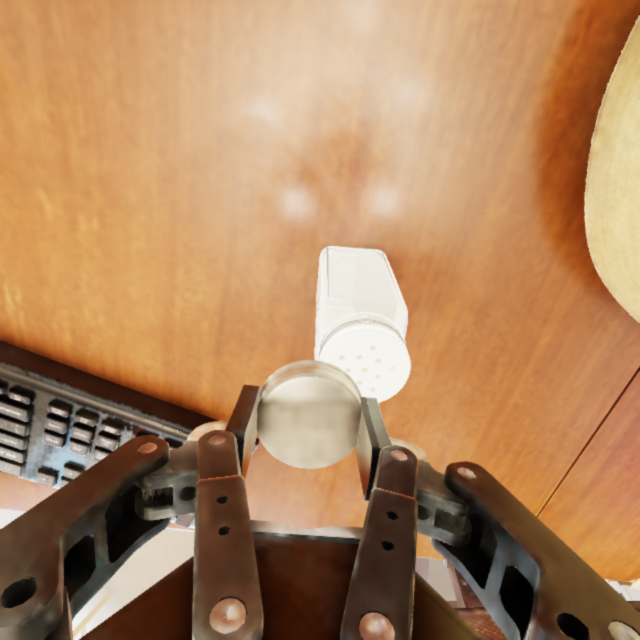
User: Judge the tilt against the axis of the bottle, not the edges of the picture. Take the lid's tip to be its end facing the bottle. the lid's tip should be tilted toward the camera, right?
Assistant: yes
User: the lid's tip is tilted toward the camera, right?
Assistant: no
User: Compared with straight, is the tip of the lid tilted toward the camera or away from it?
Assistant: The tip is tilted 12° away from the camera.
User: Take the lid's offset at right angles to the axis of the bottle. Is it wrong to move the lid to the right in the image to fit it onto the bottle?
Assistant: No
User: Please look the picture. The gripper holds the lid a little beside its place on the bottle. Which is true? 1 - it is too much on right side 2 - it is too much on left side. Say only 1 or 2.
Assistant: 2
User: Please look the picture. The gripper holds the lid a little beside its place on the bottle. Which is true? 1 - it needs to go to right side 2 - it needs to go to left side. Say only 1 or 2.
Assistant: 1
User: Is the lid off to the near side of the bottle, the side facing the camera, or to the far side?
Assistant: far
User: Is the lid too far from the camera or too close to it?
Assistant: Too far from the camera, by 10.8 mm.
